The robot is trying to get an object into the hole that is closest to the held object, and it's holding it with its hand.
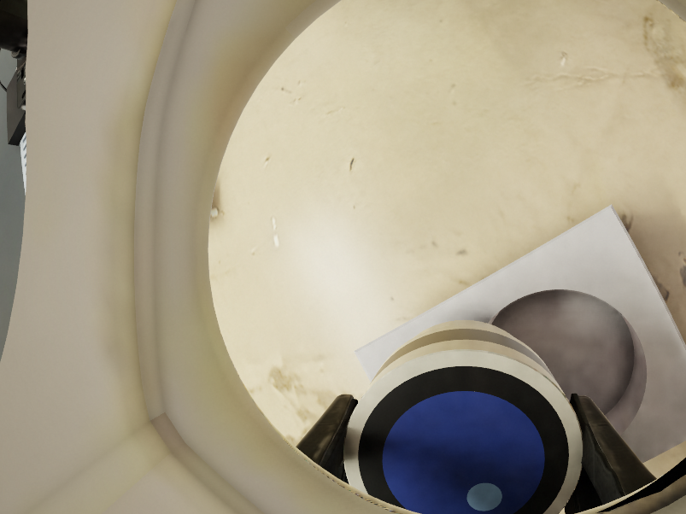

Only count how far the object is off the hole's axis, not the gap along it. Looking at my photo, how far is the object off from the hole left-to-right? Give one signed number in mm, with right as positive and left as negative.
-26 mm
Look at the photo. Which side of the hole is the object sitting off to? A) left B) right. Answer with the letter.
A
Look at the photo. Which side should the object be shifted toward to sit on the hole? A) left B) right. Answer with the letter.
B
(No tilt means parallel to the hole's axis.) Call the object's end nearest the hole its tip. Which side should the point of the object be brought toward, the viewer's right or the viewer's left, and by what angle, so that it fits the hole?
The viewer's right, 13°
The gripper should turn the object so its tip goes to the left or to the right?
So the tip goes to the right.
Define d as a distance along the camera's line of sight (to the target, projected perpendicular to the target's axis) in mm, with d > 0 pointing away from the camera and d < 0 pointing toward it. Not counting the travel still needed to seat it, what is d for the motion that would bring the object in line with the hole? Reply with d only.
-13
